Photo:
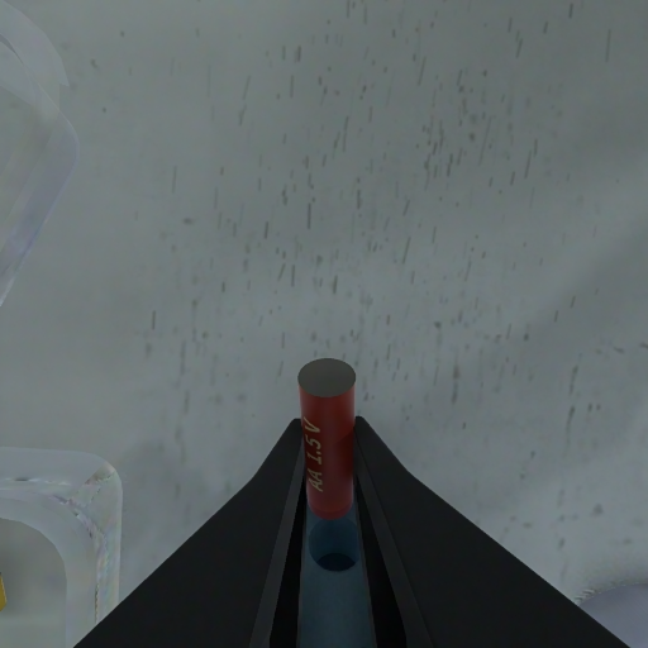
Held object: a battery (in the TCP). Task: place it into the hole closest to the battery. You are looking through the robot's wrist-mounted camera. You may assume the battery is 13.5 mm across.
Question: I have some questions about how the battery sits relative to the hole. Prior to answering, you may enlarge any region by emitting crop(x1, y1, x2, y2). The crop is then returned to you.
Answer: crop(230, 370, 460, 600)
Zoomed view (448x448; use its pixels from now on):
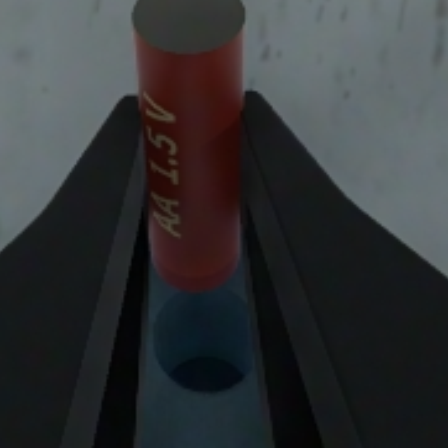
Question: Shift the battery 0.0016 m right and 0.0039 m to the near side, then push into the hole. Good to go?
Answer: Yes. It's already straight, so go ahead.
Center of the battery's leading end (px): (195, 254)
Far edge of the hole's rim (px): (205, 284)
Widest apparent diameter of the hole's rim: 109 px
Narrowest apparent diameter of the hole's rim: 107 px
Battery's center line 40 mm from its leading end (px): (190, 69)
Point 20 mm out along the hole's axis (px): (206, 264)
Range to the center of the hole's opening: 14.6 cm
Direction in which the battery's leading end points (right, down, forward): [0.03, 0.83, 0.56]
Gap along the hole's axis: 0.0164 m
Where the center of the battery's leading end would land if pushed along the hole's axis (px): (196, 312)
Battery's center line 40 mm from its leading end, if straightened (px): (193, 69)
